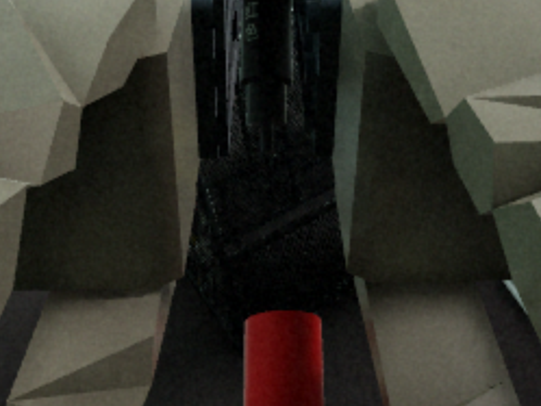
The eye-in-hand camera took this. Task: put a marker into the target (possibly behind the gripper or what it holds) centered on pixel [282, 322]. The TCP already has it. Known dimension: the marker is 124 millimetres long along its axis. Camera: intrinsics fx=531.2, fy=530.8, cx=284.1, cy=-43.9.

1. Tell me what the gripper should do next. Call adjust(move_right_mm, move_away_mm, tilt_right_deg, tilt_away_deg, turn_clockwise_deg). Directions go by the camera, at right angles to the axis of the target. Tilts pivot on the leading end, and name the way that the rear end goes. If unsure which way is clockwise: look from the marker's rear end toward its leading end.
adjust(2.2, -1.9, 0, 22, 0)
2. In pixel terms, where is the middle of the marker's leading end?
(266, 154)
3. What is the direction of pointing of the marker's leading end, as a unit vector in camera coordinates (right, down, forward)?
[0.02, 0.89, -0.46]
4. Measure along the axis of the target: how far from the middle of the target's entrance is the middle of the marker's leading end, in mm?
23.7 mm
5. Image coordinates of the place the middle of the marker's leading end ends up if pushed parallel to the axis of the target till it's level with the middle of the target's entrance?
(265, 327)
